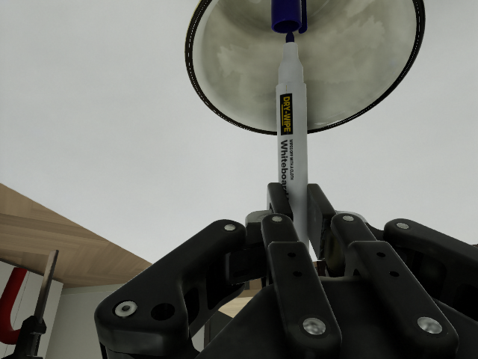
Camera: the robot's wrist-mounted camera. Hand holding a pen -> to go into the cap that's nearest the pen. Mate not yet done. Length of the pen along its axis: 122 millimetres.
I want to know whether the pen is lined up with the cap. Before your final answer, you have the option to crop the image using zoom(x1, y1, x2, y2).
zoom(240, 0, 340, 100)
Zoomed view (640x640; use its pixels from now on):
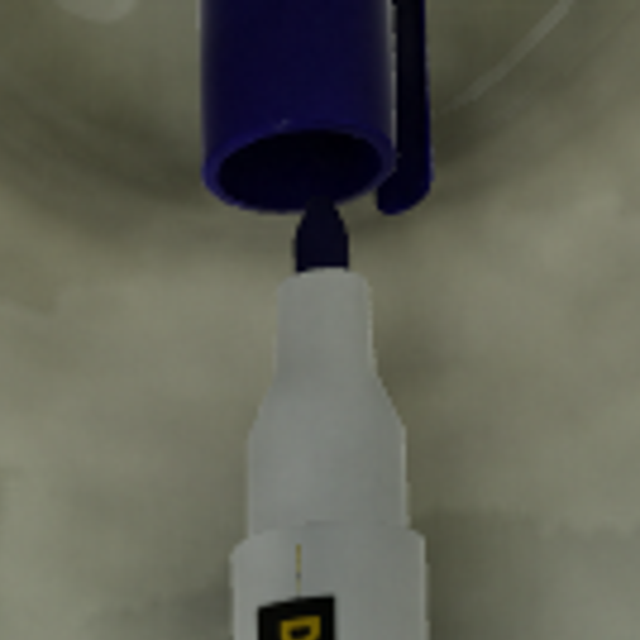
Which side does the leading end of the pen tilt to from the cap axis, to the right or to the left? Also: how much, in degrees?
0°
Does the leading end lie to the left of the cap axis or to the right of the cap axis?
Right
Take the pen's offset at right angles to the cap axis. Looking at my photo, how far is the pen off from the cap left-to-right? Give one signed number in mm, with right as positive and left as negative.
+2 mm
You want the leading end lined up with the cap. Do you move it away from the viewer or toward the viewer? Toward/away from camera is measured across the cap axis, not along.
Away
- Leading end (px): (320, 195)
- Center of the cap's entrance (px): (298, 170)
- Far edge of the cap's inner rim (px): (300, 207)
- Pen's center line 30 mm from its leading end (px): (328, 569)
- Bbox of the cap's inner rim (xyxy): [216, 130, 381, 208]
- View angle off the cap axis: 64°
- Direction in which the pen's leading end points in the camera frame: [-0.02, -1.00, 0.03]
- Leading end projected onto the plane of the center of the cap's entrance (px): (319, 155)
